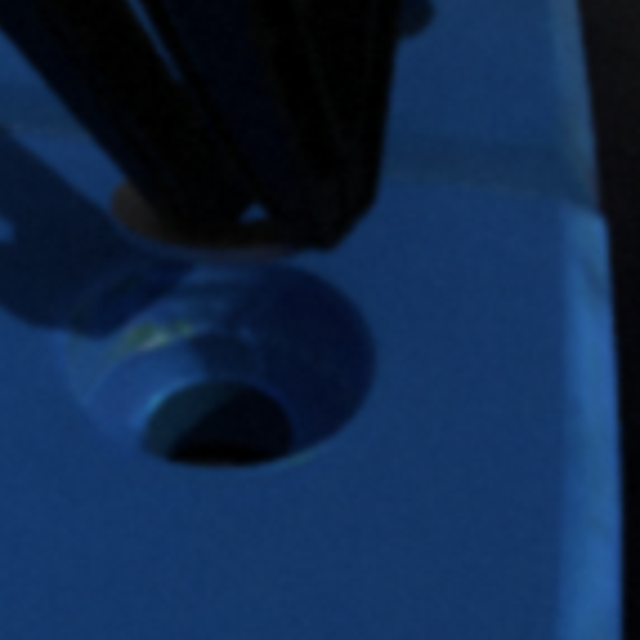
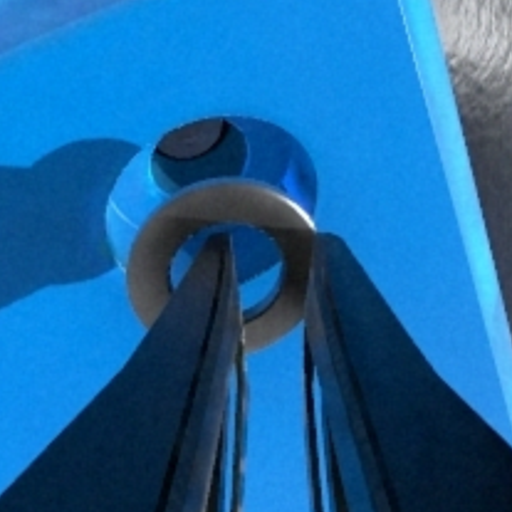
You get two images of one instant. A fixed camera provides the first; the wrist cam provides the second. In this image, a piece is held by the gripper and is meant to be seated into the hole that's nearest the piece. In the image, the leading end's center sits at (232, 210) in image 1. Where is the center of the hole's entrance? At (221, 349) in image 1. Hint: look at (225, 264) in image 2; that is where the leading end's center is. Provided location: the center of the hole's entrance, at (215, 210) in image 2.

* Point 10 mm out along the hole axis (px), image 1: (221, 292)
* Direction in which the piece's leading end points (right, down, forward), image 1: [0.06, 0.93, 0.37]
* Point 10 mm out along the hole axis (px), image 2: (227, 249)
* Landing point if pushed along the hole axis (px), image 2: (203, 188)
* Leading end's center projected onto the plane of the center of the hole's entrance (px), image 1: (230, 319)
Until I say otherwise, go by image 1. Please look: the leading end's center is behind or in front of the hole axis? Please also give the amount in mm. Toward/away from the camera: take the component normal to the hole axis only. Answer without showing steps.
Behind, 5.9 mm
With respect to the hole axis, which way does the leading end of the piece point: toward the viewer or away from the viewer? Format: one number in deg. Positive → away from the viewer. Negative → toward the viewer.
-12
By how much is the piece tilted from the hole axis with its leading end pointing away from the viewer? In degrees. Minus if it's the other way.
-12
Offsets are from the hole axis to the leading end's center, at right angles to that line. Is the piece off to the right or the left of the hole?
It's off to the right.
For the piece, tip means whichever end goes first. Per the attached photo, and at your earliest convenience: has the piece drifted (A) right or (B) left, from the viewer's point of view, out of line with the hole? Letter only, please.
A
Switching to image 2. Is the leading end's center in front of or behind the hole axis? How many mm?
In front, 5.9 mm
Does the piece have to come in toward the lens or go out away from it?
out
